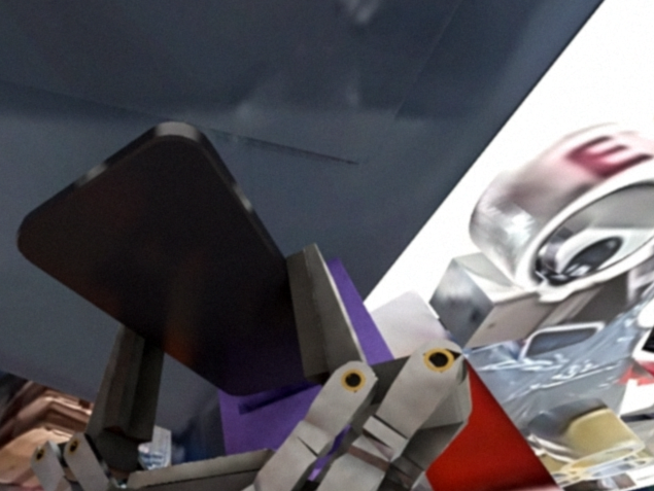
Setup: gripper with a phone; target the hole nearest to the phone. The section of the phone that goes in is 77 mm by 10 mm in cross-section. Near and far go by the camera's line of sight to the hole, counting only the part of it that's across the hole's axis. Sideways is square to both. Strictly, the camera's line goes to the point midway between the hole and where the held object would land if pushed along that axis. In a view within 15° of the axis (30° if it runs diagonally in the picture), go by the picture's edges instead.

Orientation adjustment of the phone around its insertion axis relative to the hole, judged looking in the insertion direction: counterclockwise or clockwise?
counterclockwise

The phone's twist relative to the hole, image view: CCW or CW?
CW

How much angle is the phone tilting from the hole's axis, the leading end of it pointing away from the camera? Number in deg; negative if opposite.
2

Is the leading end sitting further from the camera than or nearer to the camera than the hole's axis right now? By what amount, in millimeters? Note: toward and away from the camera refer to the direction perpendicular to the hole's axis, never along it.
0.3 mm further

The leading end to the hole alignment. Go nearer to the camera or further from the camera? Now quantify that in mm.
0.3 mm nearer
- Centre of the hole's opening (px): (291, 386)
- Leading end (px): (287, 379)
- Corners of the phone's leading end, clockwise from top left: (241, 384), (336, 358), (340, 373), (242, 397)
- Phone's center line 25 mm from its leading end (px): (270, 363)
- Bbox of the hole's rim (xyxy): [237, 355, 354, 416]
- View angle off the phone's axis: 31°
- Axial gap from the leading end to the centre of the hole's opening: 8.8 mm
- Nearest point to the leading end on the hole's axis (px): (285, 381)
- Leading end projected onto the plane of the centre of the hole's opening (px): (292, 384)
